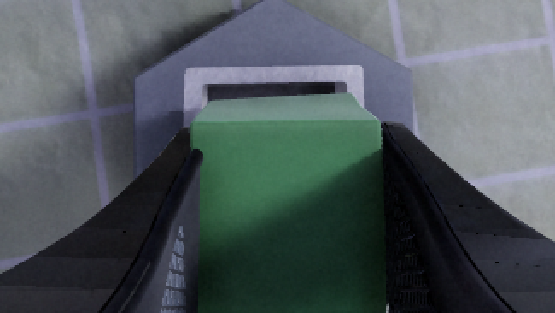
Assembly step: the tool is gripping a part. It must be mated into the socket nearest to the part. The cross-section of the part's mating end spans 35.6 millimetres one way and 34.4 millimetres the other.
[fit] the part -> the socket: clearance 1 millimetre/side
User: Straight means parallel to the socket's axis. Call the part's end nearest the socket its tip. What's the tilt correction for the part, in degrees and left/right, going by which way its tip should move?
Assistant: 2° left

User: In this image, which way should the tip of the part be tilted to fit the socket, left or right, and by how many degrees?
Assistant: Left, 2 degrees

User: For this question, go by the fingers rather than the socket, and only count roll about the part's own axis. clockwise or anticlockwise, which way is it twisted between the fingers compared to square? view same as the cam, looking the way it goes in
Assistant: anticlockwise

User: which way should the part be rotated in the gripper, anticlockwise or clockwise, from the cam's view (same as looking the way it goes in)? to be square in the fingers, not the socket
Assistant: clockwise

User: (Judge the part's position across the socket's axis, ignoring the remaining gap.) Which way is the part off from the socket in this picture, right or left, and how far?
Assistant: Right, 1.7 mm

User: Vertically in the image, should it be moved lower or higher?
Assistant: Higher

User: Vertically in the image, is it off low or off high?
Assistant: Low

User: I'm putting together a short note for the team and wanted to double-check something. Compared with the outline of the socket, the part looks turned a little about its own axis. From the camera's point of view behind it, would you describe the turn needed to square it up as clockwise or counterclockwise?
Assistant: Clockwise

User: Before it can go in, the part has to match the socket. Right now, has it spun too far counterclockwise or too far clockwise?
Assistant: counterclockwise

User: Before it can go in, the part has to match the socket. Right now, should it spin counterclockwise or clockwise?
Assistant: clockwise
